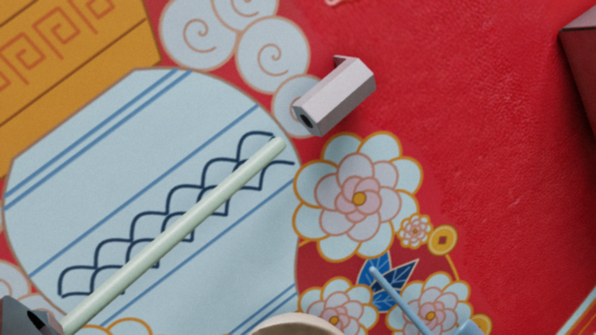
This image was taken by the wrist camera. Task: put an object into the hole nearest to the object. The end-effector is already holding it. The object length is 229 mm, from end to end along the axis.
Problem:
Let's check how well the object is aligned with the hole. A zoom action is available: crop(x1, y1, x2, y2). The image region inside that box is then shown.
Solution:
crop(220, 90, 320, 190)
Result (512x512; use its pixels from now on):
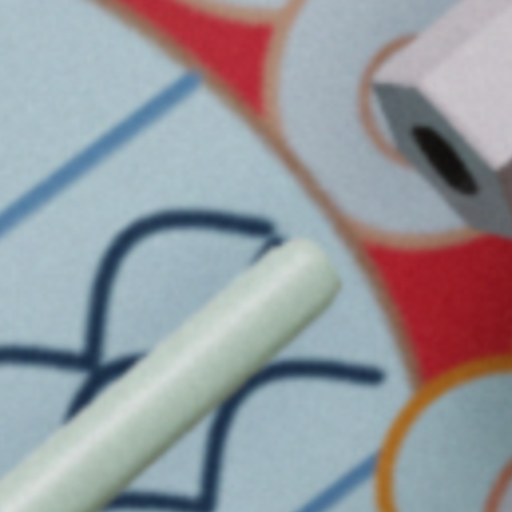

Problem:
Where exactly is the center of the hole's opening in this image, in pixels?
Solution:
(444, 160)

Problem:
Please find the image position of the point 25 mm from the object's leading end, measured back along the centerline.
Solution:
(94, 457)

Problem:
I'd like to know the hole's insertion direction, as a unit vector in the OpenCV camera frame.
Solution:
[0.73, -0.65, 0.21]

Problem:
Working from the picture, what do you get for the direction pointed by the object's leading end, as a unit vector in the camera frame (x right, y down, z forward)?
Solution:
[0.65, -0.60, 0.46]

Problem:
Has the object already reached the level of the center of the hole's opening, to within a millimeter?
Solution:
No

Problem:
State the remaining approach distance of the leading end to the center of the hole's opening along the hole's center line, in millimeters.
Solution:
12.9 mm

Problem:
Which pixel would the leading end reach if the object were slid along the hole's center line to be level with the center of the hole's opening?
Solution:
(441, 157)

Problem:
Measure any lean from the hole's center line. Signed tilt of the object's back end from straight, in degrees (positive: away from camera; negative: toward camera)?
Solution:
-15°

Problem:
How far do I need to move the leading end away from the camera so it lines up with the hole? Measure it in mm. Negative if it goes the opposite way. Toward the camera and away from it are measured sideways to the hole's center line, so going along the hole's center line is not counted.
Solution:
-0.1

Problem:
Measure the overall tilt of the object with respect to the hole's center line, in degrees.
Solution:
15 deg
